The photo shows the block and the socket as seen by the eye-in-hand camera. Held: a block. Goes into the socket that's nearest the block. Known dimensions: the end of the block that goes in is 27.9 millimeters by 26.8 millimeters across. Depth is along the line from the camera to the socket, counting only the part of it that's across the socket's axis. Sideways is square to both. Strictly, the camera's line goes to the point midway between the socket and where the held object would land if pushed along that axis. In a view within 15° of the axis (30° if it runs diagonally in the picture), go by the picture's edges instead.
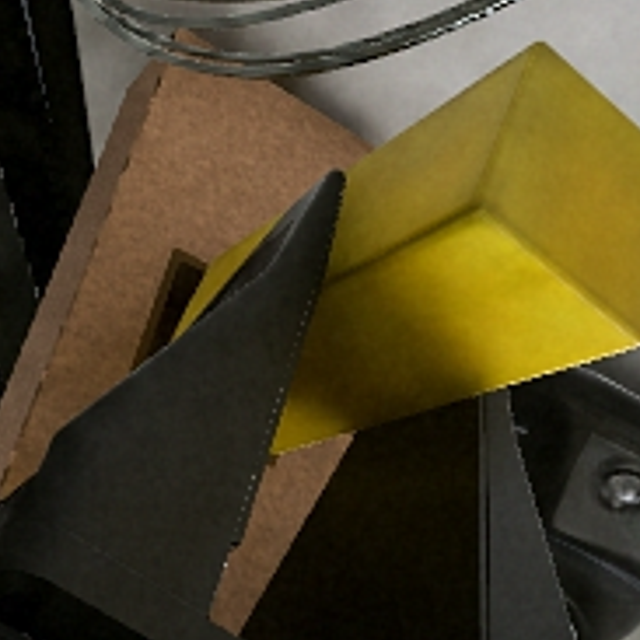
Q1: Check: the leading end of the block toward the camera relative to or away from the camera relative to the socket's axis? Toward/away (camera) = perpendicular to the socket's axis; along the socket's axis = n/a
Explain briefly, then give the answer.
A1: Leading end at (242, 357), socket at (224, 357)
Gap along the axis ≈ 20.3 mm
Pushed straight in, it lands at (192, 382)
Its miss has a component of 39.3 px toward the camera
Scale that way ≈ 4.21 px/mm
Offset = 39.3 / 4.21 = 9.3 mm
=> toward
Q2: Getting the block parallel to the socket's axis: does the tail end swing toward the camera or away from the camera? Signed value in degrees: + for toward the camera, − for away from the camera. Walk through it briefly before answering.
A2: Leading end at (242, 357)
50 mm back along its center line: (417, 273)
If it were straight, that would be at (414, 269)
The difference has a component of 1.6 px away from the camera
At about 5.26 px/mm, that's 1.6 / 5.26 = 0.3 mm
Its tail end leans asin(0.3 / 50) = 0° that way
=> 0
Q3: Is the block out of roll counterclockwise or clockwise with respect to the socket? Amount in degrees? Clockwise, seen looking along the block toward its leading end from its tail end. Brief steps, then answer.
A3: Across its leading end, its midline runs from (181, 315) to (300, 397)
Matched to the socket, that would run from (178, 323) to (303, 389)
So it's rolled about 8° clockwise
=> clockwise, 8°
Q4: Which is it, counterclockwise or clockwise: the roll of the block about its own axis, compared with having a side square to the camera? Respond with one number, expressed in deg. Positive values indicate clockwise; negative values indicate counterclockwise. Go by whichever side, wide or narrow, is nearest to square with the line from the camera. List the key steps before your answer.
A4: Across its leading end, its midline runs from (181, 315) to (300, 397)
Square to the camera, that would run from (209, 288) to (274, 425)
So it's rolled about 34° counterclockwise
=> -34
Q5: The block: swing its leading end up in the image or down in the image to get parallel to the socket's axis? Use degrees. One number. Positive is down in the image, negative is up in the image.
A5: +1
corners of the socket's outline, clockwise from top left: (180, 259), (305, 326), (268, 455), (134, 390)
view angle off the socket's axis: 32°
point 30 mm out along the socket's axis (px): (302, 315)
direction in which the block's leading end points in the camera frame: [-0.45, 0.22, 0.87]
